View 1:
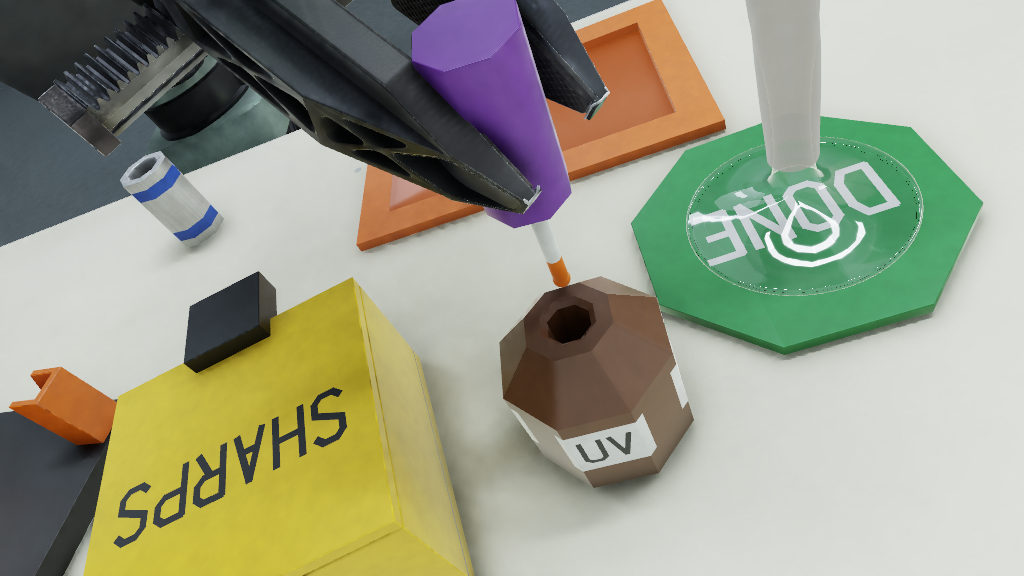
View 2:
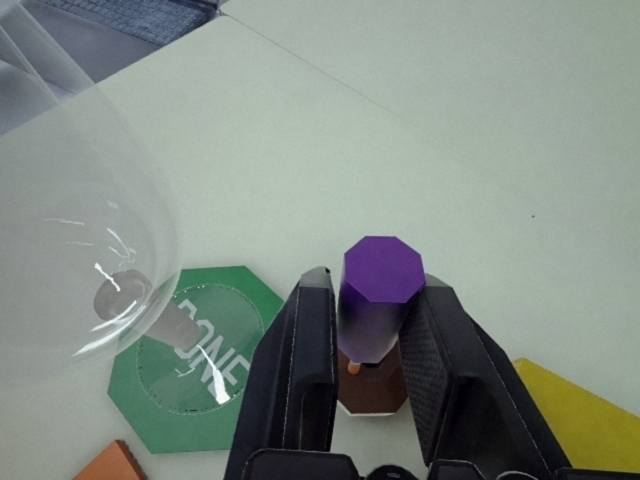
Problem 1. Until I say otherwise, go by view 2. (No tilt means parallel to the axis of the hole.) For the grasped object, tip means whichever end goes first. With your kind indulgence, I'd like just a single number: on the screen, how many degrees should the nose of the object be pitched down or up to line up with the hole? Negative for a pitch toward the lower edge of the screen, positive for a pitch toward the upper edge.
+9°
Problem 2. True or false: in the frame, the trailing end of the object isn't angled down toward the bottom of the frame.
True
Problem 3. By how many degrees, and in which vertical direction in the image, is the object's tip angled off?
9° down
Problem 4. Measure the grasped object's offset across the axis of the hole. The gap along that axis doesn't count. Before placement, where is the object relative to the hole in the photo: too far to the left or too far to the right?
It's too far to the left.
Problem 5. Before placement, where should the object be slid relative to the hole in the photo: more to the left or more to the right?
It should be slid more to the right.
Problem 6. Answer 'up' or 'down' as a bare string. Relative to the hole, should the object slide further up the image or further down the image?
up
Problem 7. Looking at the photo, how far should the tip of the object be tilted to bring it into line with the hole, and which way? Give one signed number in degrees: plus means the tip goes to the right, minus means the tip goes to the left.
3°
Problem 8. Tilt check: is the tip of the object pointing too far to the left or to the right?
left
